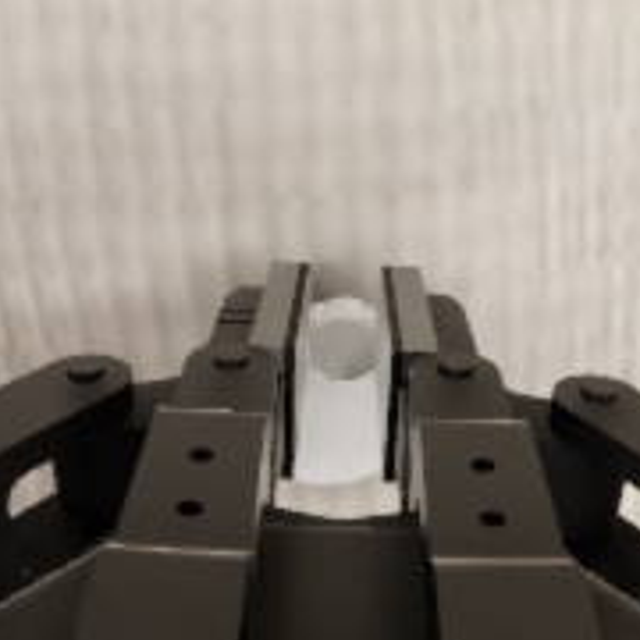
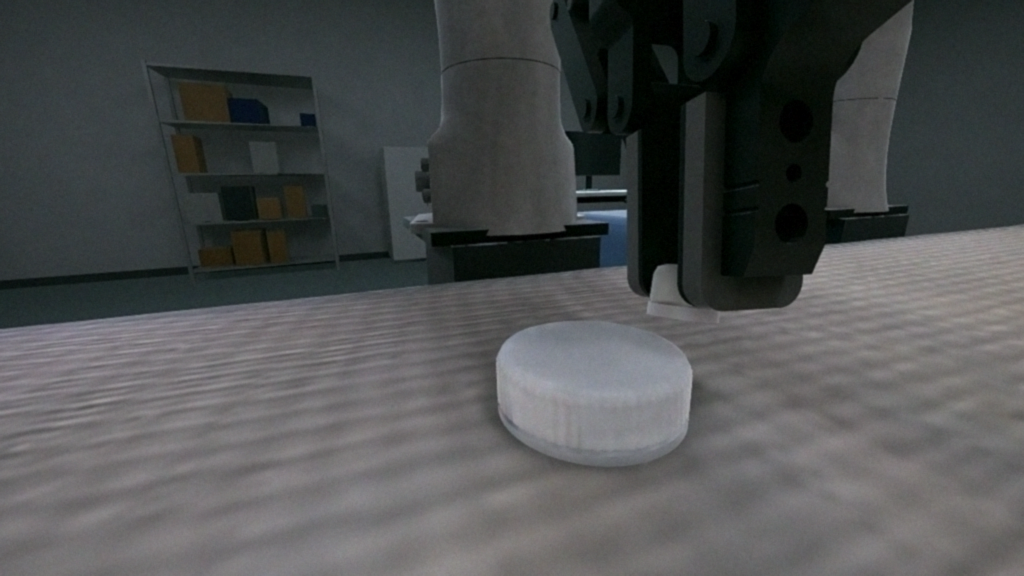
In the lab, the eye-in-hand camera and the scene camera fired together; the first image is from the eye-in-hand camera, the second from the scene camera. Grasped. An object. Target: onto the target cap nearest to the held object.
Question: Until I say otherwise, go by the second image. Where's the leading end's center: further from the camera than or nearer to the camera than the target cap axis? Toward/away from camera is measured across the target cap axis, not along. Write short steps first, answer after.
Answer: The second image: leading end at (681, 317), target cap at (590, 348)
The first image: leading end at (343, 333), target cap at (335, 413)
Let g be the gap along the axis, d the offset away from the second image's camera, and s the offset to the right in the second image
s ≈ 17.4 mm
In the second image it looks 7.7 mm out along the axis: 0.92 g + 0.39 d - 0.05 s = 7.7
In the first image it looks -13.8 mm out along the axis: 0.55 g - 0.61 d - 0.57 s = -13.8
Solving: g = 4.8 mm, d = 10.7 mm
Final answer: Further
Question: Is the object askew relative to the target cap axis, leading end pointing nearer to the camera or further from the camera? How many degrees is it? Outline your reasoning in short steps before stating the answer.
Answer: If it were straight, the object would be seen about 72° from end-on
It's seen about 86° from end-on
Its rear end leans 86 - 72 = 14° further from the camera, so its leading end points nearer to the camera
Final answer: Nearer, 14°
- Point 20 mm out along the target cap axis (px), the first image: (352, 470)
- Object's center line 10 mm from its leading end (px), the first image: (342, 350)
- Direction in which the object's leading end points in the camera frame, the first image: [-0.02, -0.17, 0.99]
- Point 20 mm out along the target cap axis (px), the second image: (594, 250)
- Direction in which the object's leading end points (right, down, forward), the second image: [-0.11, 0.99, 0.04]
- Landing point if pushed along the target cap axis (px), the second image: (679, 338)
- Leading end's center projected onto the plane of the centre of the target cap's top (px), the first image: (339, 322)
